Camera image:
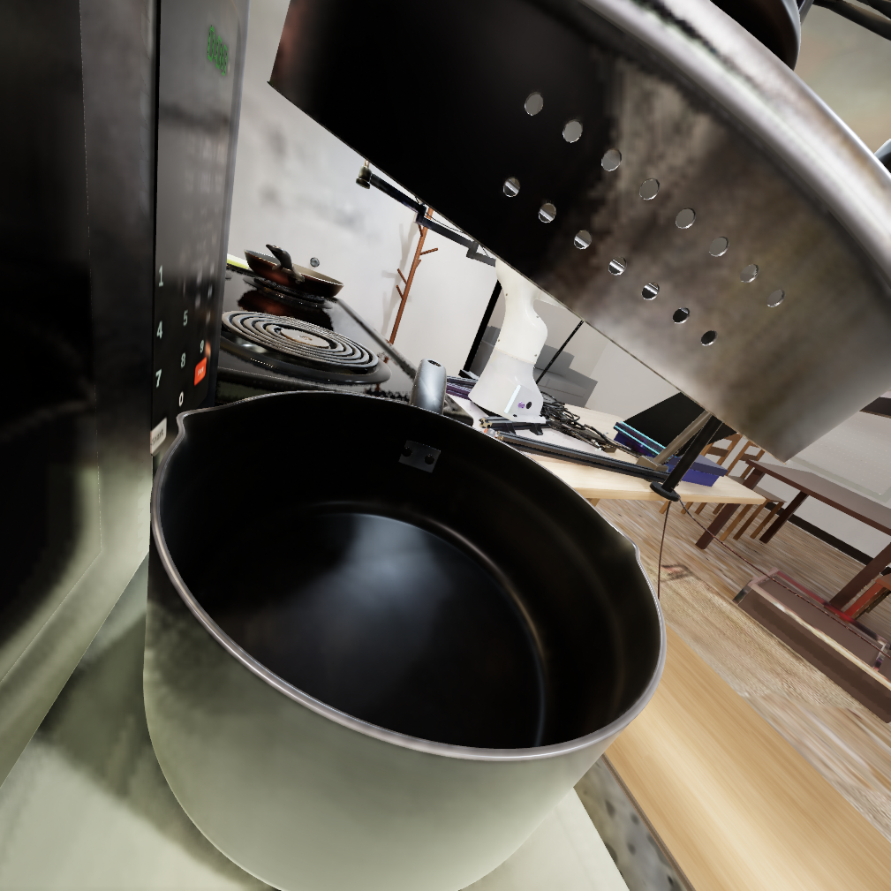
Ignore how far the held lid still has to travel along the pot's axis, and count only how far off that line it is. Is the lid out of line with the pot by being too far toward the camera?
No

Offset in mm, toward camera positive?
-10.6 mm

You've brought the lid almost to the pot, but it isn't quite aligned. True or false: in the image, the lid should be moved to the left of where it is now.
True

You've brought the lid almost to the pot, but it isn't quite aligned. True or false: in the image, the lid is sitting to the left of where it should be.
False

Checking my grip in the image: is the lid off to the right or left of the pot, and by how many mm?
Right, 5.4 mm

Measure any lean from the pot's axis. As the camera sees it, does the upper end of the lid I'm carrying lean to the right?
Yes

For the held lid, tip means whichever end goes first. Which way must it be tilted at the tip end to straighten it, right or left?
right

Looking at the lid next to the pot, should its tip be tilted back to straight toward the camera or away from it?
Its tip should be tilted back toward the camera.
